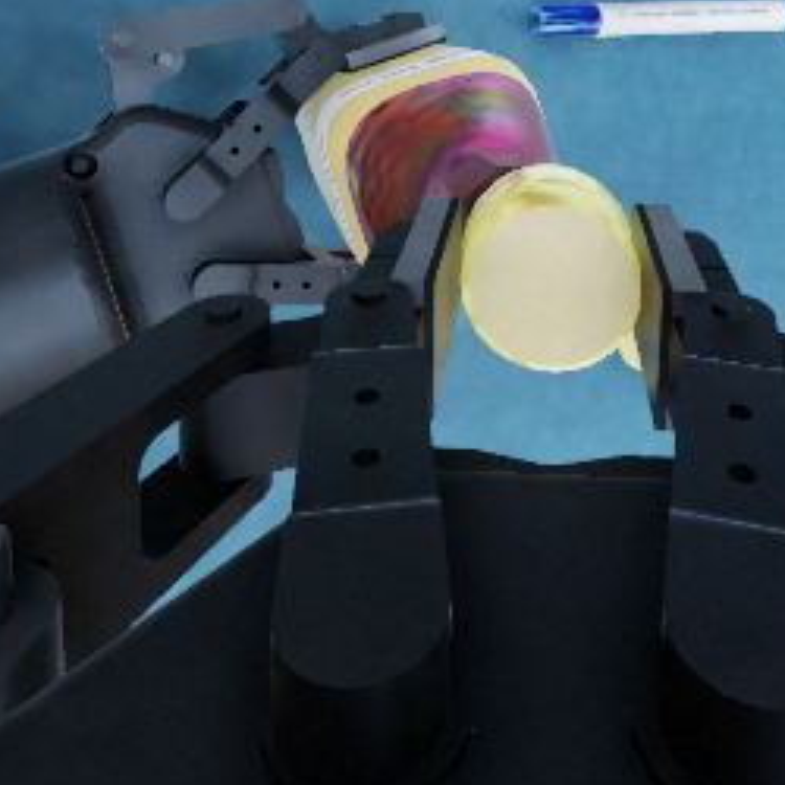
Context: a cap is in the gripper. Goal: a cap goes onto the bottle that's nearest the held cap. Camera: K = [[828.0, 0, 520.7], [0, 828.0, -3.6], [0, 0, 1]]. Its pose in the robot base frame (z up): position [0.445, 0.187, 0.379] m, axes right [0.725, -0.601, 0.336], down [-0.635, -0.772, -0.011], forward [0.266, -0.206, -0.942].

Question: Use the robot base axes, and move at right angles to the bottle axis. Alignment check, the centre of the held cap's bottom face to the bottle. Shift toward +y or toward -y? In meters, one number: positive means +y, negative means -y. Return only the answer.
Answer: 0.0005

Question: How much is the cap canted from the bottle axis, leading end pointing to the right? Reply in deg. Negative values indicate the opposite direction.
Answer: 21

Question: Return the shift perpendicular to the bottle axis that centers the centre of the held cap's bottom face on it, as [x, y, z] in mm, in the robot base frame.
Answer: [-0.6, 0.5, 0.0]

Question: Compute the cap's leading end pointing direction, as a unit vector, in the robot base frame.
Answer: [0.28, -0.22, -0.94]

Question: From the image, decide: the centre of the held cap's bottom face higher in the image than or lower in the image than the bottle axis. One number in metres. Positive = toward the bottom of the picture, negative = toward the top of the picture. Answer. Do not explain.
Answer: 0.0000

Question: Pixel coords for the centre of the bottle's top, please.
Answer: [516, 226]

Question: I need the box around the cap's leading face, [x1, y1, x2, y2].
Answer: [463, 164, 631, 328]

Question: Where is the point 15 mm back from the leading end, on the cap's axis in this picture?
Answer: [548, 271]

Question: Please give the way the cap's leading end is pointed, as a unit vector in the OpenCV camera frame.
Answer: [0.02, 0.01, 1.00]

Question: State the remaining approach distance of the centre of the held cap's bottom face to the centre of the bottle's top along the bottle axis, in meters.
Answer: 0.0161 m

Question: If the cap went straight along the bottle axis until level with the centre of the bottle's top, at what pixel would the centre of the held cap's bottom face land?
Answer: [520, 226]
